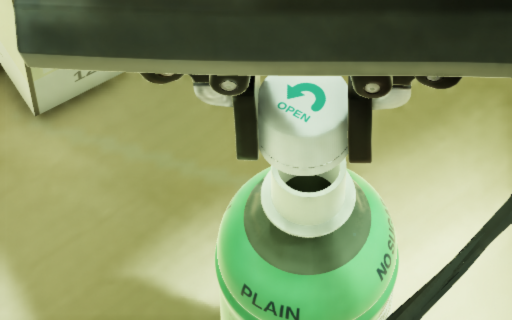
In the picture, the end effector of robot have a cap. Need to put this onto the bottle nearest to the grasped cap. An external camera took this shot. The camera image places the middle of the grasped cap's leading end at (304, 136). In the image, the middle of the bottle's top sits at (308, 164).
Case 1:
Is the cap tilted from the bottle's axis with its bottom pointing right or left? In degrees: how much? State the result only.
Right, 1°
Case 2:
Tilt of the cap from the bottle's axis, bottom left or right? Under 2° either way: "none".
none
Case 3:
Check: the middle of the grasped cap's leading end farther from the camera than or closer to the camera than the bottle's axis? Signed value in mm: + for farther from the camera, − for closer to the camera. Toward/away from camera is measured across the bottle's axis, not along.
-6
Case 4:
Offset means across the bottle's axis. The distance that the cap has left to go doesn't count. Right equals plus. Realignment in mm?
1 mm
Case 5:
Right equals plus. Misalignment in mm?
-1 mm
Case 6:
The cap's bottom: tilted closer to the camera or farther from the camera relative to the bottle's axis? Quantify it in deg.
Closer, 4°
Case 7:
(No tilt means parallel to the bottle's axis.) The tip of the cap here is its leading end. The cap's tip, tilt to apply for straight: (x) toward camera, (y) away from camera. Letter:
y
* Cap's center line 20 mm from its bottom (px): (303, 99)
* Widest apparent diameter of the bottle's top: 75 px
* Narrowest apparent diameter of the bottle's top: 65 px
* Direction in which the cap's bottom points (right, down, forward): [0.04, 0.56, 0.83]
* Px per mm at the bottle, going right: 3.0
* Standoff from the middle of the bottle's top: 28 mm
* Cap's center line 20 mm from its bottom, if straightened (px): (305, 103)
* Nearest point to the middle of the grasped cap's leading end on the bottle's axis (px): (309, 120)
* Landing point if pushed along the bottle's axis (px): (304, 180)
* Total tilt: 4°
